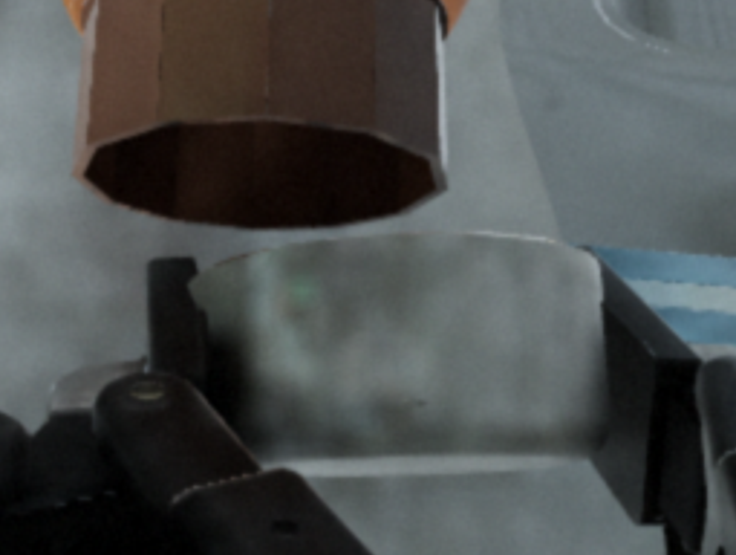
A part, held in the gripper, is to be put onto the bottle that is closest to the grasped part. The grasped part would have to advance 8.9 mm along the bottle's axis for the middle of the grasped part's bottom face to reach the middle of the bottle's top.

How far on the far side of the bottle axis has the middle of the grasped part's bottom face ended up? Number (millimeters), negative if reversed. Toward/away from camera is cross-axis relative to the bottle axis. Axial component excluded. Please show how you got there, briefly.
Leading end at [386, 281], bottle at [256, 183]
Gap along the axis ≈ 8.9 mm
Pushed straight on, it lands at [385, 217]
Its miss has a component of 32.6 px further from the camera
Scale that way ≈ 2.11 px/mm
Offset = 32.6 / 2.11 = 15.5 mm
Answer: 15.5

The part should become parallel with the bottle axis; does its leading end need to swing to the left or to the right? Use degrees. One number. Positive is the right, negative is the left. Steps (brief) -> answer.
Leading end at [386, 281]
20 mm back along its center line: [399, 433]
If it were straight, that would be at [388, 433]
The difference has a component of 10.7 px to the right
At about 7.88 px/mm, that's 10.7 / 7.88 = 1.4 mm
Its tail end leans asin(1.4 / 20) = 4° that way, so its leading end points to the left
Answer: 4

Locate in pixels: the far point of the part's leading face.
[377, 317]

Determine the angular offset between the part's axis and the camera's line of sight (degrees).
78

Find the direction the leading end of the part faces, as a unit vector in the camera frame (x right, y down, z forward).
[-0.01, -0.94, 0.34]

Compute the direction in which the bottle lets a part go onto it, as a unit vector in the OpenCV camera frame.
[0.05, -0.94, 0.34]

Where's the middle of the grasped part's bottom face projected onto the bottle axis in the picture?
[254, 251]
